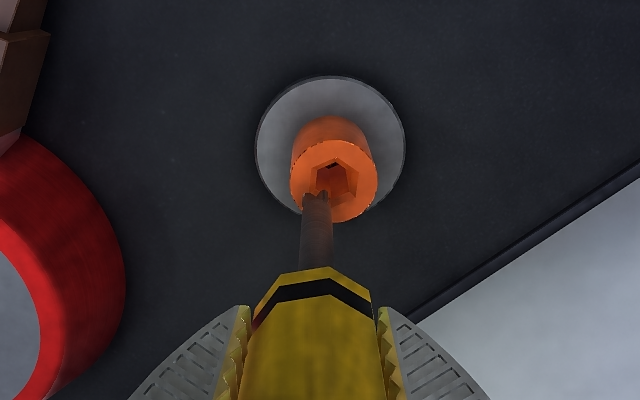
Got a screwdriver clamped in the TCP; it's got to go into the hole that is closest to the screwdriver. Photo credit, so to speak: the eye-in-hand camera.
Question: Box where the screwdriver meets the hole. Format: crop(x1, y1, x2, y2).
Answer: crop(260, 120, 390, 250)
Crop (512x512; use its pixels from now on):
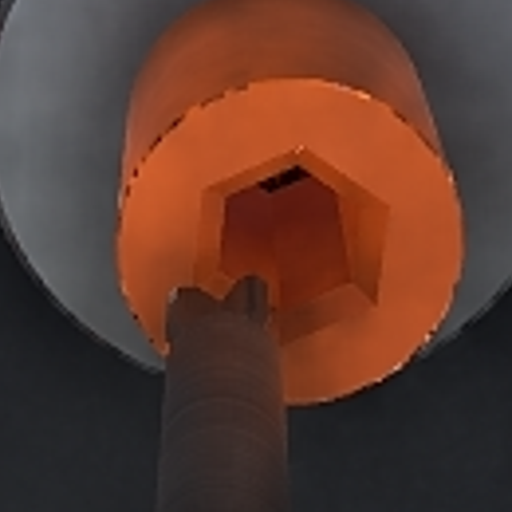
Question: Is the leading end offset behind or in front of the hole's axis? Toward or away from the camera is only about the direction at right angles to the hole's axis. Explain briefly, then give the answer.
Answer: Leading end at (224, 316), hole at (290, 248)
Gap along the axis ≈ 0.3 mm
Pushed straight in, it lands at (224, 315)
Its miss has a component of 62.8 px away from the viewer
Scale that way ≈ 11.53 px/mm
Offset = 62.8 / 11.53 = 5.4 mm
Answer: Behind
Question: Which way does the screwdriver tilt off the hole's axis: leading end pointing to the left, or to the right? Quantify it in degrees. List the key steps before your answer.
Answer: Leading end at (224, 316)
30 mm back along its center line: (223, 484)
If it were straight, that would be at (230, 484)
The difference has a component of 6.9 px to the left
At about 14.63 px/mm, that's 6.9 / 14.63 = 0.5 mm
Its back end leans asin(0.5 / 30) = 1° that way, so its leading end points to the right
Answer: 1° right
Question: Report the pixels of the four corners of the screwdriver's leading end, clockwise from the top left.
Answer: (170, 282), (262, 266), (278, 351), (188, 366)
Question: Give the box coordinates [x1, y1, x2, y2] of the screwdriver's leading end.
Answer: [170, 266, 278, 366]
